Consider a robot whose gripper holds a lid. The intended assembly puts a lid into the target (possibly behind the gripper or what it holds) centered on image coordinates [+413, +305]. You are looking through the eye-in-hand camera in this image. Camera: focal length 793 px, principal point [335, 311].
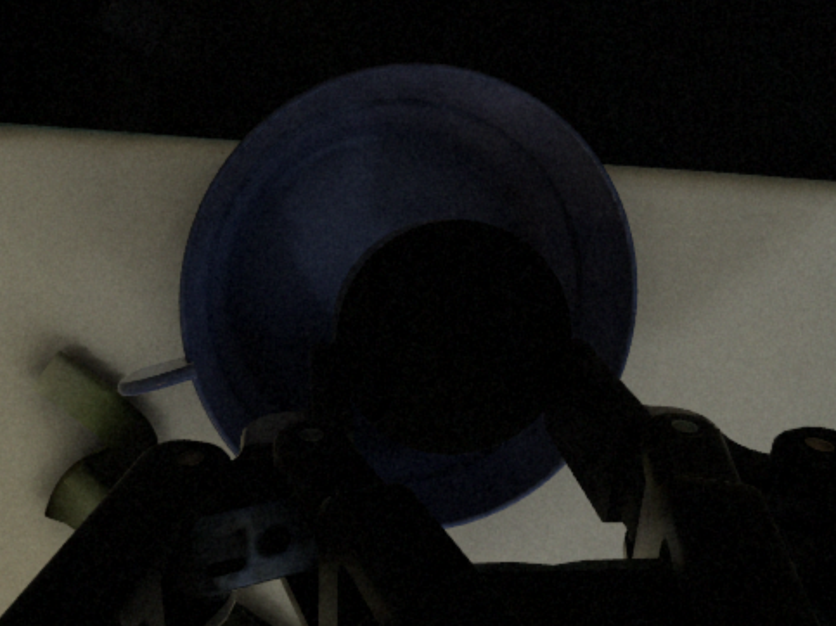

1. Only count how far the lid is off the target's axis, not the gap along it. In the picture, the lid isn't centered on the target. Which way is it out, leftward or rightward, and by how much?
Rightward, 6 mm

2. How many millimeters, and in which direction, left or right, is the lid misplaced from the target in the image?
6 mm, right

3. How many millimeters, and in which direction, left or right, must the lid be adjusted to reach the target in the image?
6 mm, left

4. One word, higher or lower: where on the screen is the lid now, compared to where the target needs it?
lower

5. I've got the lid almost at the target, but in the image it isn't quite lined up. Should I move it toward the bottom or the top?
top

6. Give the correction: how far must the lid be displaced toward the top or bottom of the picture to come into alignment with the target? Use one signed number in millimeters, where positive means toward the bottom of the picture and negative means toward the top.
-5 mm
